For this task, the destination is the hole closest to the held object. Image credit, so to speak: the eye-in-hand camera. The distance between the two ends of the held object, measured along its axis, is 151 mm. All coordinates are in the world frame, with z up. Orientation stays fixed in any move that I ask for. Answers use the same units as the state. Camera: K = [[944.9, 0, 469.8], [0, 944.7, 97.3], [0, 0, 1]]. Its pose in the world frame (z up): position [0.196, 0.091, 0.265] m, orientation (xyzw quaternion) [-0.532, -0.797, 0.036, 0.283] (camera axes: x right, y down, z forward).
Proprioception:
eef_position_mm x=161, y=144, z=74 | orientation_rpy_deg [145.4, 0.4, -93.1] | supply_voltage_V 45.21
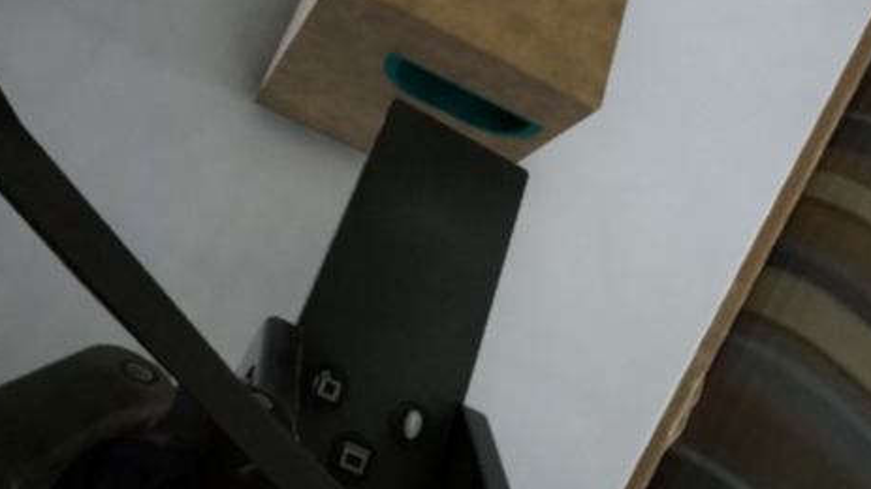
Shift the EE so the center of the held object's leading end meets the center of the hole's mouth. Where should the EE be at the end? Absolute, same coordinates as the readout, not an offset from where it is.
x=143, y=145, z=63
